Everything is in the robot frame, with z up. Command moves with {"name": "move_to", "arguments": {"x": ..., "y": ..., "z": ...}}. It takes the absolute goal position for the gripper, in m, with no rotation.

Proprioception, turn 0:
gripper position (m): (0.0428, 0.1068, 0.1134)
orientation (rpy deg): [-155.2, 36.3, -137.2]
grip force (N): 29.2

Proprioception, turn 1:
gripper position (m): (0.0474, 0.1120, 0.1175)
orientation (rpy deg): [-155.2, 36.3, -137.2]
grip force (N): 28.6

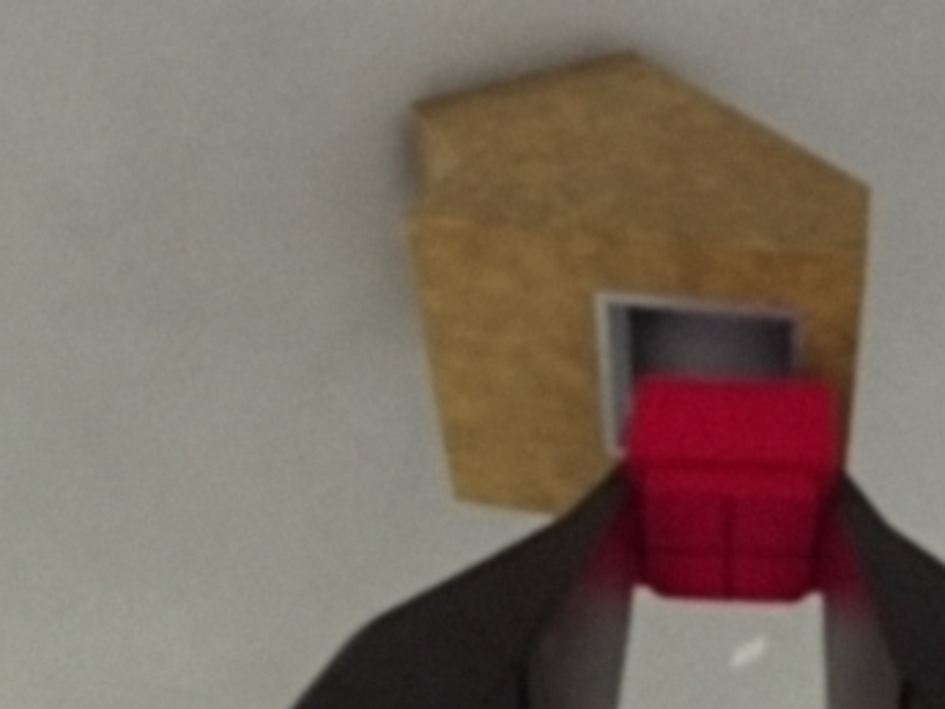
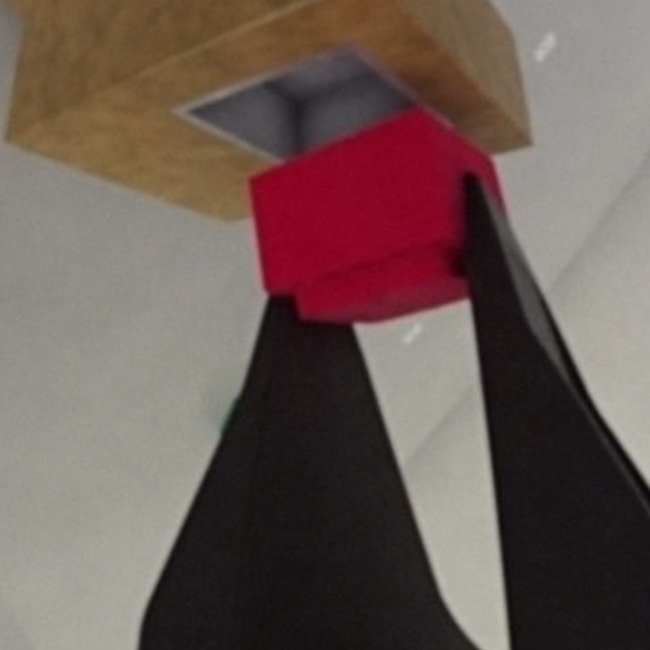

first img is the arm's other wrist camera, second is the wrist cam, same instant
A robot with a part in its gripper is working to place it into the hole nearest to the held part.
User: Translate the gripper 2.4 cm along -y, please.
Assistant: {"name": "move_to", "arguments": {"x": 0.0474, "y": 0.0880, "z": 0.1175}}
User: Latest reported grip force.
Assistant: 28.6 N
